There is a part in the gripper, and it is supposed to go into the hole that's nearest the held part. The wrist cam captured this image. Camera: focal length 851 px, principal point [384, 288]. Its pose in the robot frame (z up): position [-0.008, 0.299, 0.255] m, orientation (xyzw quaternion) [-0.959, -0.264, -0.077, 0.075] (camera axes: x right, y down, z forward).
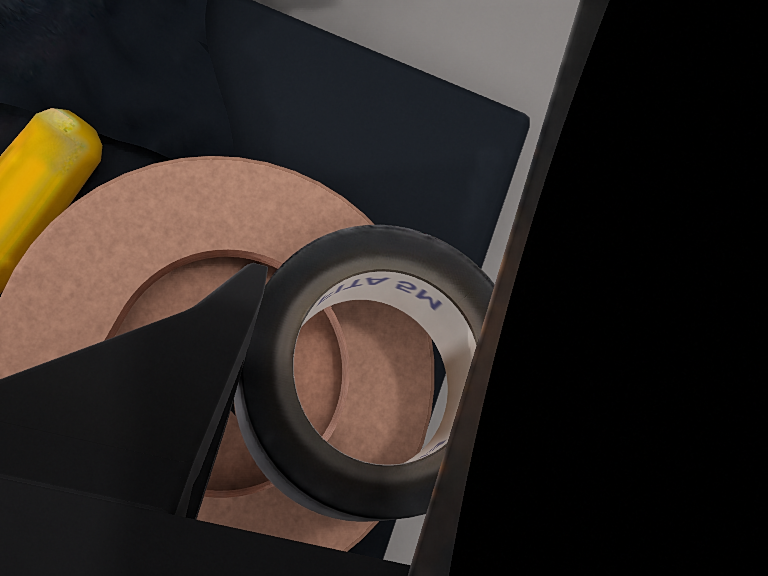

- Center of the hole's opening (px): [219, 372]
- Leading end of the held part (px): [356, 385]
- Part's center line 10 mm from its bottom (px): [367, 376]
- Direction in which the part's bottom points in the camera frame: [-0.22, 0.26, 0.94]
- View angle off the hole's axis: 0.3°
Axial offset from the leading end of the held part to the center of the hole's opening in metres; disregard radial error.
Unclear from nearly end-on: roughly 0.0170 to 0.0350 m. A side view would help.
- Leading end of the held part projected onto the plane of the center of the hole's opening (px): [341, 384]
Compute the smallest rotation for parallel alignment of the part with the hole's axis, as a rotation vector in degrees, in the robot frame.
[9, 3, 0]
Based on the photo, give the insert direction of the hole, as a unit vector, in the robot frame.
[0.00, 0.00, -1.00]
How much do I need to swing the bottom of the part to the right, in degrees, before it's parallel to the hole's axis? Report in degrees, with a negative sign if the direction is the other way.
2.0
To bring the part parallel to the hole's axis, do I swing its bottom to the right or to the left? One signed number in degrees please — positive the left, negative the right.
-2.0
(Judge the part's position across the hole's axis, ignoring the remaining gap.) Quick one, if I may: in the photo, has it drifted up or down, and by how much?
Down, 2.4 mm
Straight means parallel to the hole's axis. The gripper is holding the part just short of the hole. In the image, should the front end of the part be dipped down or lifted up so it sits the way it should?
up
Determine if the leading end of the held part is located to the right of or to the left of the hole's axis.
Right
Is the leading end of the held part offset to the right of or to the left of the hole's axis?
Right
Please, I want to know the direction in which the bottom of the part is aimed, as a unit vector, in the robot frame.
[0.05, -0.16, -0.99]
